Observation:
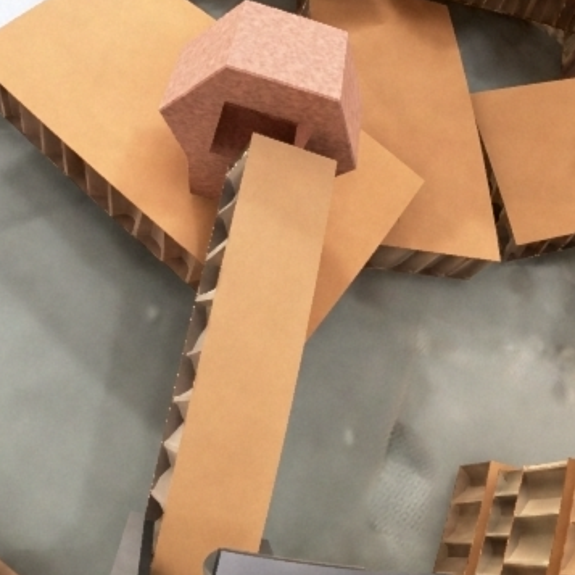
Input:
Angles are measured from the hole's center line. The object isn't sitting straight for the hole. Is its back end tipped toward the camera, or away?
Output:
Away
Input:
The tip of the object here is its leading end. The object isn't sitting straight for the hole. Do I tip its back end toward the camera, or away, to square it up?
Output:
Toward
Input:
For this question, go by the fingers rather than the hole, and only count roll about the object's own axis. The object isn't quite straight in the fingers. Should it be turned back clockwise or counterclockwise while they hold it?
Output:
It should be turned back counterclockwise, 7 degrees.
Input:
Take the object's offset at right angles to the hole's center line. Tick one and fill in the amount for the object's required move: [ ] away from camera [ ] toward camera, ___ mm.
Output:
Toward camera, 3.0 mm
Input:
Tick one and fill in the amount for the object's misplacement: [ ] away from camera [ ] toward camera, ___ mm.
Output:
Away from camera, 3.0 mm
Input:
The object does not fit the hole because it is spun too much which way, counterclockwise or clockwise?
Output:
clockwise
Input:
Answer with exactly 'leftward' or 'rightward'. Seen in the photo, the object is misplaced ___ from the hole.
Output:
rightward
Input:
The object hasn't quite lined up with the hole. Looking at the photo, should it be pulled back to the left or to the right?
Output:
It should be pulled back to the left.
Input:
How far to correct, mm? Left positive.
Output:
7.7 mm
